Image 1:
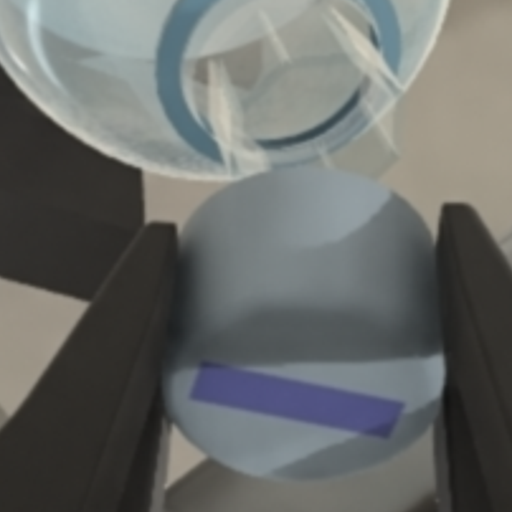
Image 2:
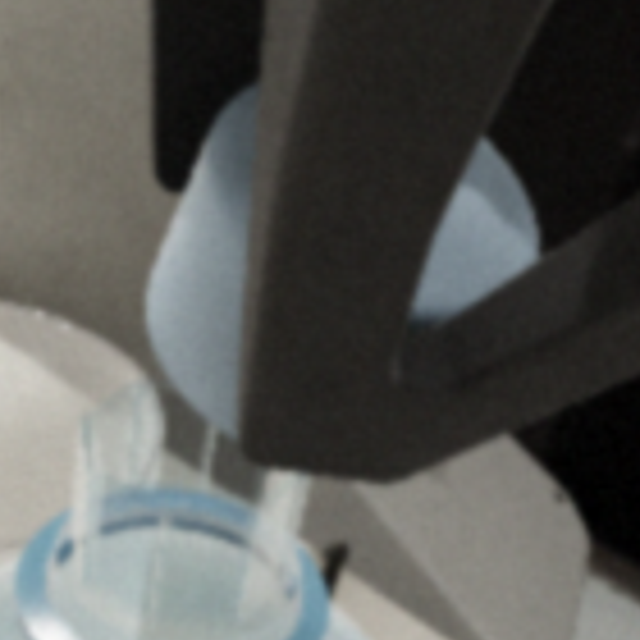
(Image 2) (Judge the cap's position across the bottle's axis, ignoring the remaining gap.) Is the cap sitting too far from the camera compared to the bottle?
No
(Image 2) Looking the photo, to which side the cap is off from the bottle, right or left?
Right
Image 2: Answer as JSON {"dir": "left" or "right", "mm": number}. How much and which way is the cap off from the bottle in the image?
{"dir": "right", "mm": 8.3}
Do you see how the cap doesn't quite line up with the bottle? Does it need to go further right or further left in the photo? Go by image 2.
It needs to go further left.
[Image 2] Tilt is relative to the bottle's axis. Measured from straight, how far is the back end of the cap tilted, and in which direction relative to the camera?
12°, toward the camera
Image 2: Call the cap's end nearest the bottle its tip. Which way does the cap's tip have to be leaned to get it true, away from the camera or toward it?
Toward
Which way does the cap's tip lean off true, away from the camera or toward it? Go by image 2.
Away
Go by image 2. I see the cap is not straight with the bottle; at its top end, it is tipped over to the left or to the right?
It is tipped to the right.
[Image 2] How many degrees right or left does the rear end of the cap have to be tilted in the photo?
11° left.
